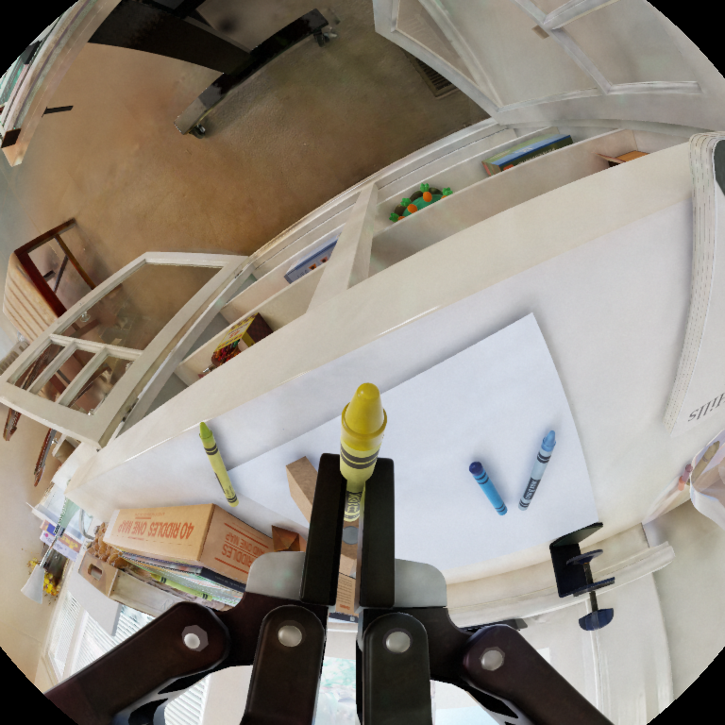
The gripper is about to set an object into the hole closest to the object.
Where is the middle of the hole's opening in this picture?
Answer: (351, 535)

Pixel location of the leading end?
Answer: (349, 512)

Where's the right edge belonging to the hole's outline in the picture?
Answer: (360, 536)

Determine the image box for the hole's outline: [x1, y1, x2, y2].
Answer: [341, 527, 360, 543]

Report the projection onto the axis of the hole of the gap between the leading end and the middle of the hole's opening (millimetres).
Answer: 28 mm

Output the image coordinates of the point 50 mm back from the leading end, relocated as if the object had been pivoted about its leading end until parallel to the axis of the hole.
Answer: (361, 440)

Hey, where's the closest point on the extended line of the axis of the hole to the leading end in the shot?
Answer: (355, 512)

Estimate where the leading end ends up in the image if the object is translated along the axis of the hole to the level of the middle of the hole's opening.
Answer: (345, 534)

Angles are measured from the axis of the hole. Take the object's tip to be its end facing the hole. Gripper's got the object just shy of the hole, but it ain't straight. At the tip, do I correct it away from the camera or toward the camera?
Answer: Toward

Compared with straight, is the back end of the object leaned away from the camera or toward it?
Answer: Toward the camera

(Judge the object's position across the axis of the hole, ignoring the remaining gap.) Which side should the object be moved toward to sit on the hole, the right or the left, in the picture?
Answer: right

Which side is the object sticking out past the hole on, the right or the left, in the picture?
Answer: left

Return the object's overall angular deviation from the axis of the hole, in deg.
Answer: 13 degrees
